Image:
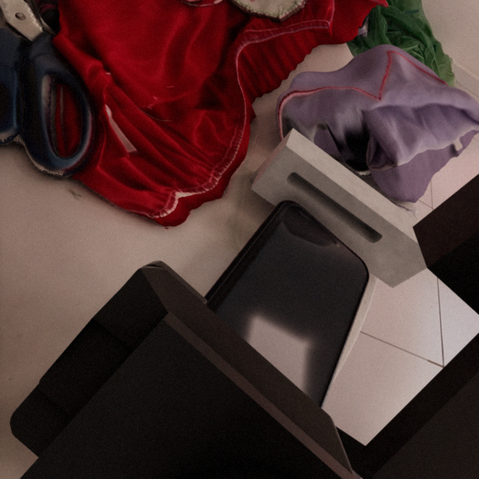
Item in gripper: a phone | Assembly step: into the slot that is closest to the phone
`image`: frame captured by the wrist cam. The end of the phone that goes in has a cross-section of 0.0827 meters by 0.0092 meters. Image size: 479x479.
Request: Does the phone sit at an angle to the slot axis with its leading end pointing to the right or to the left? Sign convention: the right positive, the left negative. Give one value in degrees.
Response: 13
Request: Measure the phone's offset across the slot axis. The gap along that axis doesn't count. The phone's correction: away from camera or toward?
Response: Toward the camera.
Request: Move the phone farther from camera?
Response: No
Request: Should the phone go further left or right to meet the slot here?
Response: right
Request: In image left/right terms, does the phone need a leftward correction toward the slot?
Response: No
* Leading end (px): [328, 232]
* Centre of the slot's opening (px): [334, 209]
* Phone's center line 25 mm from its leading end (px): [316, 254]
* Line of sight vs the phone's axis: 40°
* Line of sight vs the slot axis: 34°
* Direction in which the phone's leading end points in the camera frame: [0.48, -0.58, 0.66]
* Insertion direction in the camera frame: [0.27, -0.63, 0.73]
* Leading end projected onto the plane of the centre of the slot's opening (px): [329, 220]
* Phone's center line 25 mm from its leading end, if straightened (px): [324, 255]
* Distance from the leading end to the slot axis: 11.3 mm
